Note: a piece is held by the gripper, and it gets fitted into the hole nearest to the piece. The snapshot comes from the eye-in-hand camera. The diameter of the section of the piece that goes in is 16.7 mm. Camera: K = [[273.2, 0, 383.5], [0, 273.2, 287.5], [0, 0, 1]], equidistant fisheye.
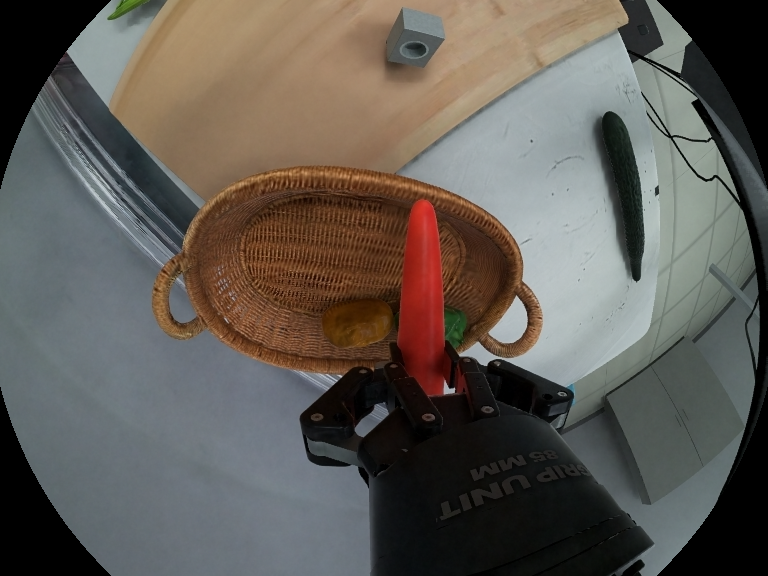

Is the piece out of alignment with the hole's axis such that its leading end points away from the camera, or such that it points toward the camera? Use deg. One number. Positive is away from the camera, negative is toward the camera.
-9

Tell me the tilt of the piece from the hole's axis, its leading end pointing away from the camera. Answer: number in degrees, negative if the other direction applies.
-9

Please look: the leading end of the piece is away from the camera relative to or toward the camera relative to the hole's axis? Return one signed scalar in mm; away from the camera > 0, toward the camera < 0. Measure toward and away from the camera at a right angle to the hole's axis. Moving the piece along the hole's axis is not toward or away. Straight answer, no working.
2

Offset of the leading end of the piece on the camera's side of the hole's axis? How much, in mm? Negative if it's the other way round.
-2

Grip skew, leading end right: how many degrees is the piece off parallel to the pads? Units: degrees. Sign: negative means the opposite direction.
-2

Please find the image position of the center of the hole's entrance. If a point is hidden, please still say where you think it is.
[414, 50]

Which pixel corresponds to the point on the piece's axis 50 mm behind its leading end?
[424, 274]

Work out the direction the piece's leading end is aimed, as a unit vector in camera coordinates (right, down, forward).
[-0.04, -0.97, -0.25]

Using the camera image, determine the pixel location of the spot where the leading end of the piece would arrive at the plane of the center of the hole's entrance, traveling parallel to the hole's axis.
[412, 52]

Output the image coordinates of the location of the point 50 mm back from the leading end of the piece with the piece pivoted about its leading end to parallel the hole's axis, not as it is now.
[424, 276]

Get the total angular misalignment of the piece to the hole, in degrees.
9°
